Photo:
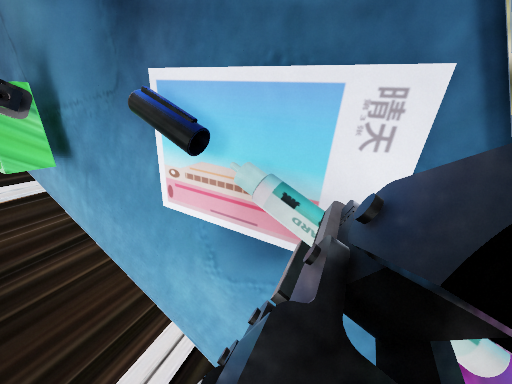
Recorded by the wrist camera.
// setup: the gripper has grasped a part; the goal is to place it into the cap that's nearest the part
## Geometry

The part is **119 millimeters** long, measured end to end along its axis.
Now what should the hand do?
Tilt the part's rear end 2 degrees toward the top of the picture and 2 degrees further from the camera, pivoting on its leading end. Then push it straight in.
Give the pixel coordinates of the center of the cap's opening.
(199, 142)
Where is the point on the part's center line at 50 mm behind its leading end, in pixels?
(316, 227)
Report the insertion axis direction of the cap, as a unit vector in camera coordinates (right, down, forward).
[-0.80, -0.56, 0.21]
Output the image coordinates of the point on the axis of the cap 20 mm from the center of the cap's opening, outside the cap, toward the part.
(229, 163)
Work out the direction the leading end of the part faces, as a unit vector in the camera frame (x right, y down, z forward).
[-0.77, -0.59, 0.25]
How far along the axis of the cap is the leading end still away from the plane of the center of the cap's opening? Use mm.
20.4 mm
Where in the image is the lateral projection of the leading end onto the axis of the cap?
(230, 163)
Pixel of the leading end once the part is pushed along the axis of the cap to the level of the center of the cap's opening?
(200, 142)
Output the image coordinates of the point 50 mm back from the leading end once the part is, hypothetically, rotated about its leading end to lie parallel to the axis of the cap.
(318, 223)
